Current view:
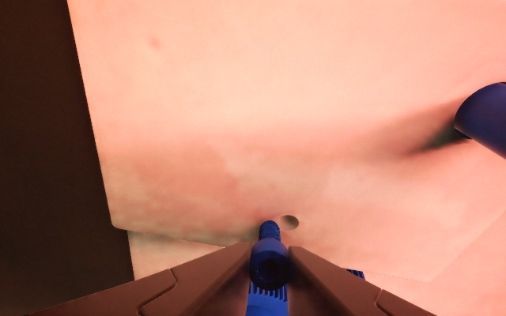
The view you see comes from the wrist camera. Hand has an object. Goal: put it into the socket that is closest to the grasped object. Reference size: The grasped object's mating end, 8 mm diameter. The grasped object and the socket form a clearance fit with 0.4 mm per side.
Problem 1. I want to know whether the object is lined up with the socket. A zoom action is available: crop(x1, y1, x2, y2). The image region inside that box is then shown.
crop(220, 196, 340, 316)
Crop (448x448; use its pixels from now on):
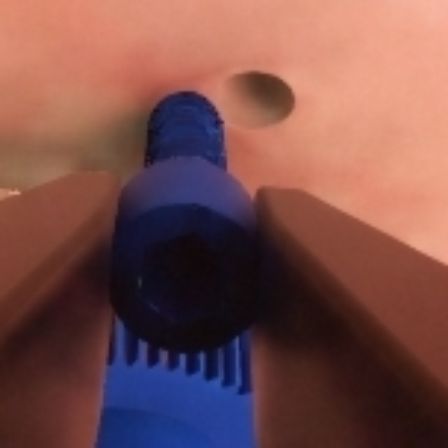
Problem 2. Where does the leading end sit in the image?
[185, 127]
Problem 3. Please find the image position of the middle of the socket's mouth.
[252, 102]
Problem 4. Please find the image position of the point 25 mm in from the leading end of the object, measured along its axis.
[184, 259]
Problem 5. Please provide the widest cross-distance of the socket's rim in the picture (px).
81 px
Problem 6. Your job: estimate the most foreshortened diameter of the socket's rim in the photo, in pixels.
56 px
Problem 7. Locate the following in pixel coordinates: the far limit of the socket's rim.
[253, 130]
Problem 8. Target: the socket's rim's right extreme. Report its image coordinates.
[293, 102]
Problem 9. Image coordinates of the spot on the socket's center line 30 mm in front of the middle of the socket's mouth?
[274, 381]
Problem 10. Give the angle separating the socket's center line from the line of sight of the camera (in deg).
47°
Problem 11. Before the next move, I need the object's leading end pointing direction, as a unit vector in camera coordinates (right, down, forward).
[0.07, -0.12, 0.99]
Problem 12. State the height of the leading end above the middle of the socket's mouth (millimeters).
3.6 mm
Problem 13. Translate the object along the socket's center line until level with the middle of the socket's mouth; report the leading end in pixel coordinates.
[186, 101]
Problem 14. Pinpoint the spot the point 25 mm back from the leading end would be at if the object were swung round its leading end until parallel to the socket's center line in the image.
[183, 361]
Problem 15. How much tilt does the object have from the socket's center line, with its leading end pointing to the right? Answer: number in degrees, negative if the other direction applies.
-1
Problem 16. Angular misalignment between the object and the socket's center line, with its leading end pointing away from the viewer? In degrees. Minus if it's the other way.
25
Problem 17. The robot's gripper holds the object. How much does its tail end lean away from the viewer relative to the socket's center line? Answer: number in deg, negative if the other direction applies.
-25
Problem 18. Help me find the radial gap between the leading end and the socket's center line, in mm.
7.4 mm
